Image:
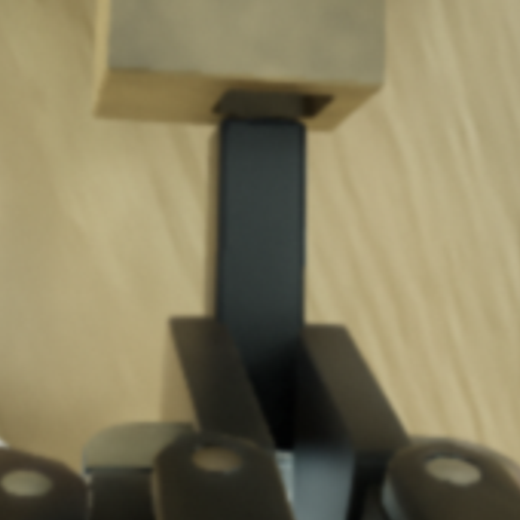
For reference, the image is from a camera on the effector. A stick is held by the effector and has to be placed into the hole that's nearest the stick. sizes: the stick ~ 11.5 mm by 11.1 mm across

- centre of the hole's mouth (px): [271, 104]
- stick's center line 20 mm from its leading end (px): [254, 277]
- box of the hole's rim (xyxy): [209, 88, 338, 119]
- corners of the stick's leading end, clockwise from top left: [219, 114], [308, 118], [291, 136], [208, 132]
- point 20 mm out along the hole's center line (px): [267, 262]
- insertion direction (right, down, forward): [0.06, -0.98, 0.18]
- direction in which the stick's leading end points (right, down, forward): [0.05, -0.98, 0.18]
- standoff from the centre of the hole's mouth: 1.1 mm
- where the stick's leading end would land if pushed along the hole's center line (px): [257, 117]
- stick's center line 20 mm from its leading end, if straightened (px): [253, 277]

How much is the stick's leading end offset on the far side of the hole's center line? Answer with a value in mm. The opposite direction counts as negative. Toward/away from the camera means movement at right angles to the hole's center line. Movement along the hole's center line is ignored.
7.5

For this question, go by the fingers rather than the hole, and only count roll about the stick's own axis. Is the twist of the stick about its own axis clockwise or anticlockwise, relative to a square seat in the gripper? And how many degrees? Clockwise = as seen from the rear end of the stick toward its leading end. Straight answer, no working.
anticlockwise, 1°

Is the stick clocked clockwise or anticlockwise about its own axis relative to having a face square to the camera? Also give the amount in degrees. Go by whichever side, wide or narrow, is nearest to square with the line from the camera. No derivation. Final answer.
clockwise, 10°
